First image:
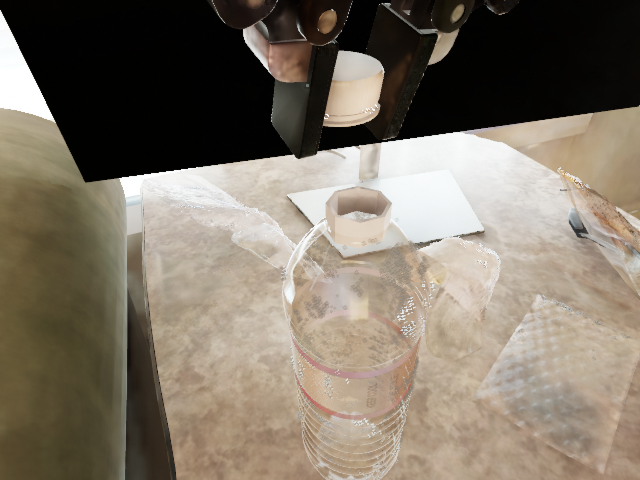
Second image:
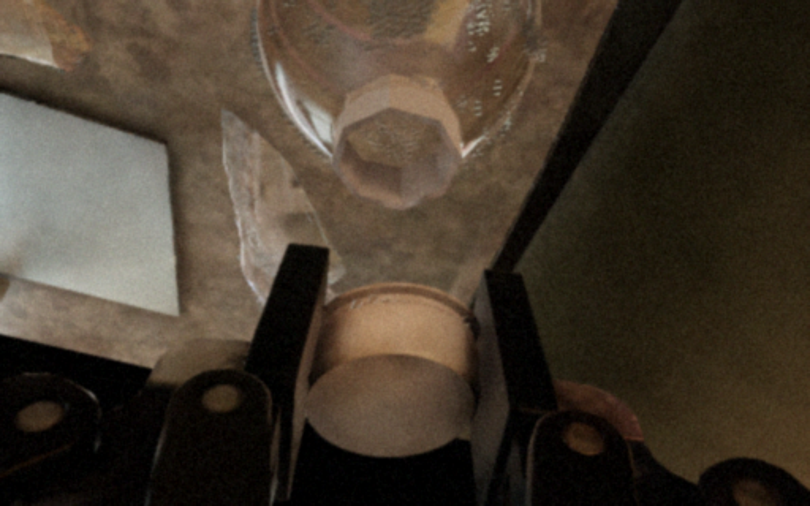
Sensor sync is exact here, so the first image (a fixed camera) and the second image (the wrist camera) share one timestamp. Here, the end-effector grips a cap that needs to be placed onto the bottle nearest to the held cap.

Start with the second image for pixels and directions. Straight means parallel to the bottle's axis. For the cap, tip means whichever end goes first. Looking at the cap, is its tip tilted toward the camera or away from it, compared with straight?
away
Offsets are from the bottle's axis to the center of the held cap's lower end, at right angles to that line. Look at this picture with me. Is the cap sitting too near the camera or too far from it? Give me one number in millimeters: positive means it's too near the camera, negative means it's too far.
-13.7 mm
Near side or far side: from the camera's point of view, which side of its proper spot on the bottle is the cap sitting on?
Far side
